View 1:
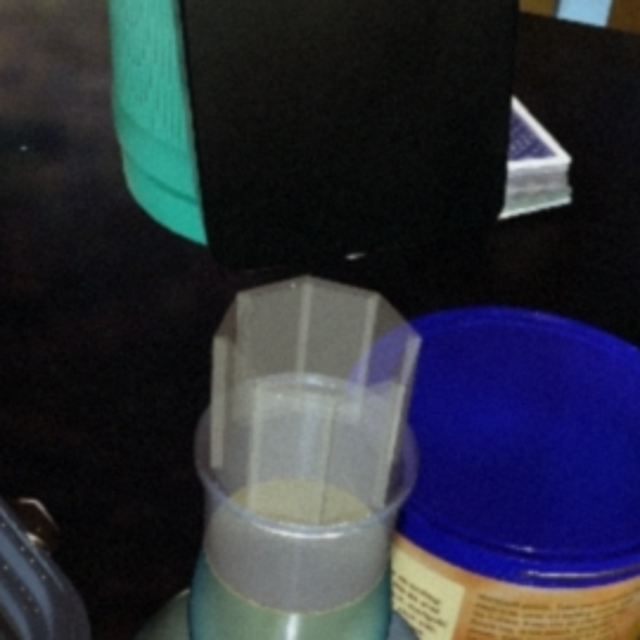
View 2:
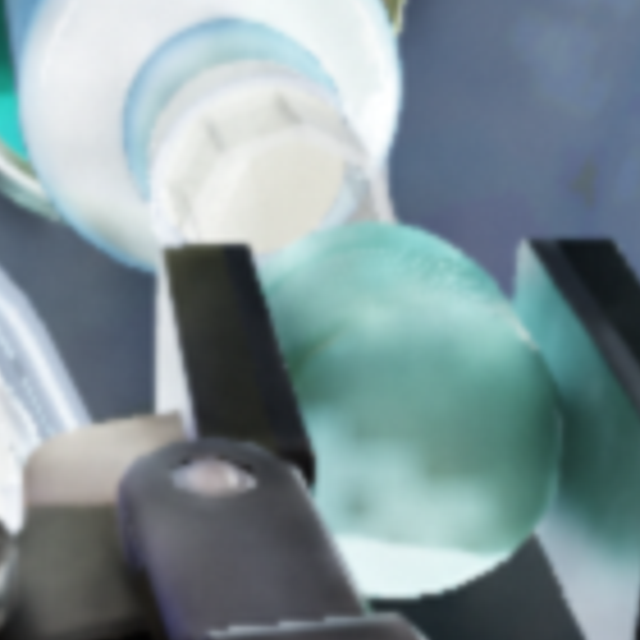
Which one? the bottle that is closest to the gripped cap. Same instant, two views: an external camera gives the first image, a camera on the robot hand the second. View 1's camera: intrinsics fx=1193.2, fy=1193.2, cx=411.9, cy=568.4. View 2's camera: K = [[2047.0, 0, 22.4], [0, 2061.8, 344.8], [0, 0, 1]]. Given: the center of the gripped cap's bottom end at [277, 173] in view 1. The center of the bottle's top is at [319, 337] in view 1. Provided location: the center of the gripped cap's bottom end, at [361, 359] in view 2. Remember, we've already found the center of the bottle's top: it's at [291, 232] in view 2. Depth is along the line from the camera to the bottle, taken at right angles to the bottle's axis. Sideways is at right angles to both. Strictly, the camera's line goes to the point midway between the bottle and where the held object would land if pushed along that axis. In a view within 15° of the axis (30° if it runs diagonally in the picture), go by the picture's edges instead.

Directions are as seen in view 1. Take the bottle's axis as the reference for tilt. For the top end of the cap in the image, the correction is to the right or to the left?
right
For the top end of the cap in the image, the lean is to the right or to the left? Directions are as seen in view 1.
left
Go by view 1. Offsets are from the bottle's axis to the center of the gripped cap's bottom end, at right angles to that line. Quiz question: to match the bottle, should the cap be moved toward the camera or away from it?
Away from it
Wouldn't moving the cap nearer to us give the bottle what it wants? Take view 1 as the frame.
No
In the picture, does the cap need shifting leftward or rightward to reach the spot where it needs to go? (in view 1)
It needs shifting rightward.
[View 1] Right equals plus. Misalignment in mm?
-5.0 mm
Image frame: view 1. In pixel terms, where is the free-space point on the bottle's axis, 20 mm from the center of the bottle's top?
[338, 152]
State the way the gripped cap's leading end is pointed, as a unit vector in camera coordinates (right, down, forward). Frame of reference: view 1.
[-0.10, 0.66, 0.74]
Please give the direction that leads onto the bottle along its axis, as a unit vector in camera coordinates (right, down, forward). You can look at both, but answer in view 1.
[-0.14, 0.66, 0.74]
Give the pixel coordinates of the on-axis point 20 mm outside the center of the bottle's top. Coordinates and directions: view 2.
[327, 293]
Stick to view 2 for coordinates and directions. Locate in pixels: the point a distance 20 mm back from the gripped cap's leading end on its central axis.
[407, 452]
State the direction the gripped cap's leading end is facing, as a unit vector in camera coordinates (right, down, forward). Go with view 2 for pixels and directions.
[-0.02, -0.35, 0.94]
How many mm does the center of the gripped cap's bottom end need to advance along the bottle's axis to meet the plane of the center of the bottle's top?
20.0 mm
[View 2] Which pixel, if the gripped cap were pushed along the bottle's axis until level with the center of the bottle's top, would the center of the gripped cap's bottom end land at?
[322, 292]
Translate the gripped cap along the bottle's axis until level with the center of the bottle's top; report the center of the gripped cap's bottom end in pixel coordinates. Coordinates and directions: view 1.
[265, 361]
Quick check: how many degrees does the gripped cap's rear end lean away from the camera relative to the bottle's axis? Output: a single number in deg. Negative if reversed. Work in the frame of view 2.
2
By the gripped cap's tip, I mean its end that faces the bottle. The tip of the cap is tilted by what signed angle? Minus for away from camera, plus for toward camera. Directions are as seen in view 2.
+2°
